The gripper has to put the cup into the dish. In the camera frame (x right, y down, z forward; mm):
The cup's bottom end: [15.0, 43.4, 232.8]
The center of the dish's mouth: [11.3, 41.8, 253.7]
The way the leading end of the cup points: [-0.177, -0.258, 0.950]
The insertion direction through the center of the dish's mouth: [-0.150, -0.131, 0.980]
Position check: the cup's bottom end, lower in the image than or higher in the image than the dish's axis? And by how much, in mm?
1 mm higher
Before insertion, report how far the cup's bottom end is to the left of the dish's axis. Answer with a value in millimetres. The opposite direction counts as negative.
-1
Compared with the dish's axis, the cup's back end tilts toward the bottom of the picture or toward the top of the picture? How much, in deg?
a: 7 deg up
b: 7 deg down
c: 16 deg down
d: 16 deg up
b
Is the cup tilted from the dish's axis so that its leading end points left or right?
left
